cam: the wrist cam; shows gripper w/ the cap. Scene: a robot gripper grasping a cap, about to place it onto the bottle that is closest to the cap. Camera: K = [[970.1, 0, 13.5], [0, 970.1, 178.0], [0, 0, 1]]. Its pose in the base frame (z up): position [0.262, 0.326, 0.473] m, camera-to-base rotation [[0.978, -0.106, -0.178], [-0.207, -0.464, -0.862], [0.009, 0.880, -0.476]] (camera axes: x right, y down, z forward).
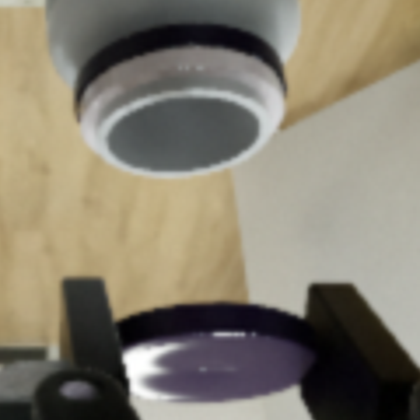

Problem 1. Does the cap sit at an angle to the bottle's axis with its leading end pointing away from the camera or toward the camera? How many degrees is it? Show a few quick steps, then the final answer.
If it were straight, the cap would be seen about 72° from end-on
It's seen about 70° from end-on
Its back end leans 72 - 70 = 2° toward the camera, so its leading end points away from the camera
Answer: away, 2°

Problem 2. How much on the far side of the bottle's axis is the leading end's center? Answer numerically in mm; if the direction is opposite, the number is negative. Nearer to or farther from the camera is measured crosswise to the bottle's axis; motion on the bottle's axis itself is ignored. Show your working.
Leading end at (203, 343), bottle at (182, 138)
Gap along the axis ≈ 36.7 mm
Pushed straight on, it lands at (184, 159)
Its miss has a component of 21.3 px away from the camera
Scale that way ≈ 2.63 px/mm
Offset = 21.3 / 2.63 = 8.1 mm
Answer: 8.1

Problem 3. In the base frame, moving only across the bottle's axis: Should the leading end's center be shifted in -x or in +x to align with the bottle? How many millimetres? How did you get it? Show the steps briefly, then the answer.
Move right ≈ 0.2 mm, along [1.00, 0.00, 0.00]
Move away from the camera ≈ -8.1 mm, along [0.00, -1.00, 0.00]
x: 0.2 × 1.0 + -8.1 × 0.0 = 0.2 mm
Answer: +x, 0.2 mm

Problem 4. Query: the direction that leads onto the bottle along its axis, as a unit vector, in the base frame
[0.00, 0.00, -1.00]

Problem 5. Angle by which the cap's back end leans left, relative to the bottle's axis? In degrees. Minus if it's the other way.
1

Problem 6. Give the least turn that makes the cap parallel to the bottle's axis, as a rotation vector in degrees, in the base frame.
[2, 1, 0]

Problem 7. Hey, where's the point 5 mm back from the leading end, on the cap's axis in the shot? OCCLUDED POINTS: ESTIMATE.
(205, 371)

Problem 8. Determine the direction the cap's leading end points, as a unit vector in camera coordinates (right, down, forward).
[0.02, -0.87, 0.50]

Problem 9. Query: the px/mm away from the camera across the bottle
2.7

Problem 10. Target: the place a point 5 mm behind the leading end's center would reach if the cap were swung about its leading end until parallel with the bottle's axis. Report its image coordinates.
(206, 372)
